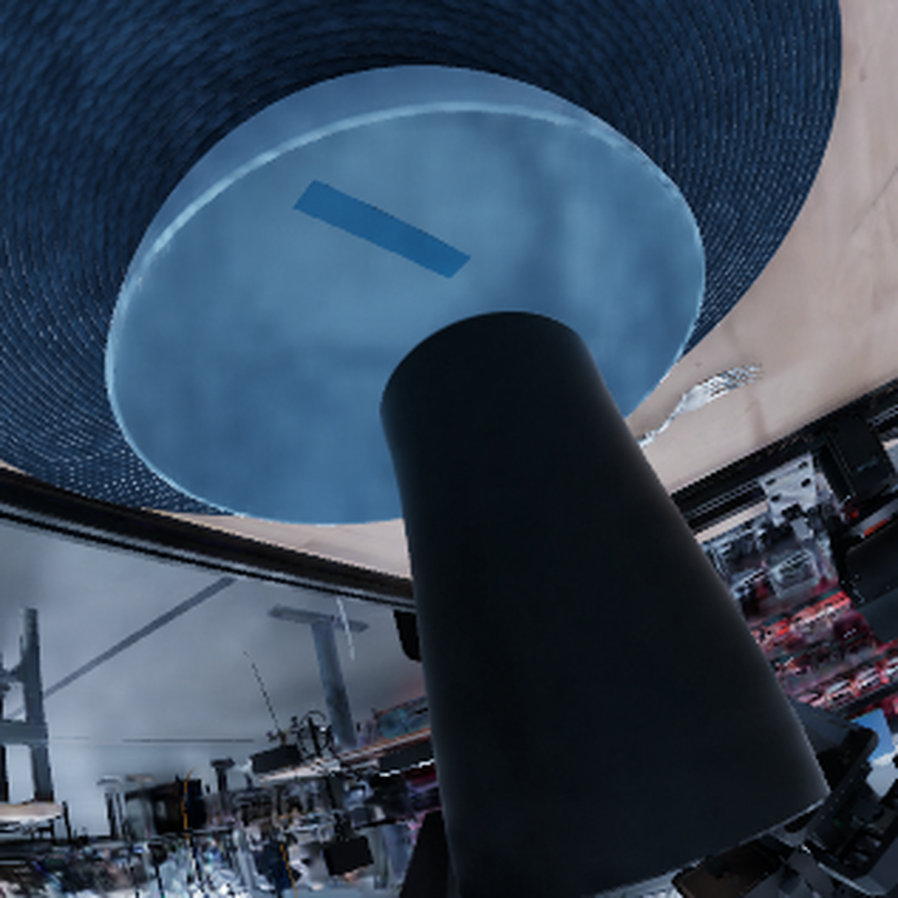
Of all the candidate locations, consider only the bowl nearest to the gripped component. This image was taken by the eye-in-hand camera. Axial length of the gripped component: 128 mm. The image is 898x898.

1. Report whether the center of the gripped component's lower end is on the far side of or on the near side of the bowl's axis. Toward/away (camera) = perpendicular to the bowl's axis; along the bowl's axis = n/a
far side
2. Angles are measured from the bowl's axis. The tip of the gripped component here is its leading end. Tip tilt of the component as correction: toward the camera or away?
As correction, the tip should be tilted 7.2° toward the camera.
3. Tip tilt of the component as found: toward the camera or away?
As found, the tip is tilted 7.2° away from the camera.
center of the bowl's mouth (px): (423, 382)
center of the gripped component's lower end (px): (486, 390)
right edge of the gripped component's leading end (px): (587, 359)
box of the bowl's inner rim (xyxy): [113, 112, 699, 523]
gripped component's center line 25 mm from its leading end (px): (511, 458)
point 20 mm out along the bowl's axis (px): (440, 441)
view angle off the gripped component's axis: 48.9°
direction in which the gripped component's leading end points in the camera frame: [-0.25, -0.81, 0.52]
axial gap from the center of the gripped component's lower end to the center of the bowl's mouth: 4.6 mm
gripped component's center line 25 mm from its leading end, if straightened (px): (512, 465)
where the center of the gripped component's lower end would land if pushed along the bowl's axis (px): (482, 378)
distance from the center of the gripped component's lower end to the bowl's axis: 17.4 mm
